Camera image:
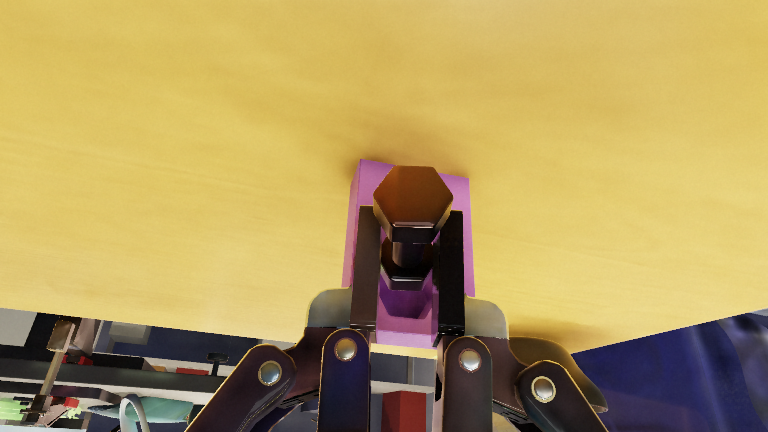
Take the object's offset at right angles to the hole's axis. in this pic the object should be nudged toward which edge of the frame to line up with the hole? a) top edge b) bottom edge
b

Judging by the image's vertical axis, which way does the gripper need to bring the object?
Down

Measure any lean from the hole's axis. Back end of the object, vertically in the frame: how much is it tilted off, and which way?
3°, up

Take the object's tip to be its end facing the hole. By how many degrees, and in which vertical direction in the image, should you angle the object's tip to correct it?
3° up

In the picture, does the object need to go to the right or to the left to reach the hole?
It needs to go to the right.

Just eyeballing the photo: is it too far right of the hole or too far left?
It's too far left.

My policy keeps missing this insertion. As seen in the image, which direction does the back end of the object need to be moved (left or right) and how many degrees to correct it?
Right, 14 degrees

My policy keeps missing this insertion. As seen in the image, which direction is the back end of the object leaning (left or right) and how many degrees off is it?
Left, 14 degrees
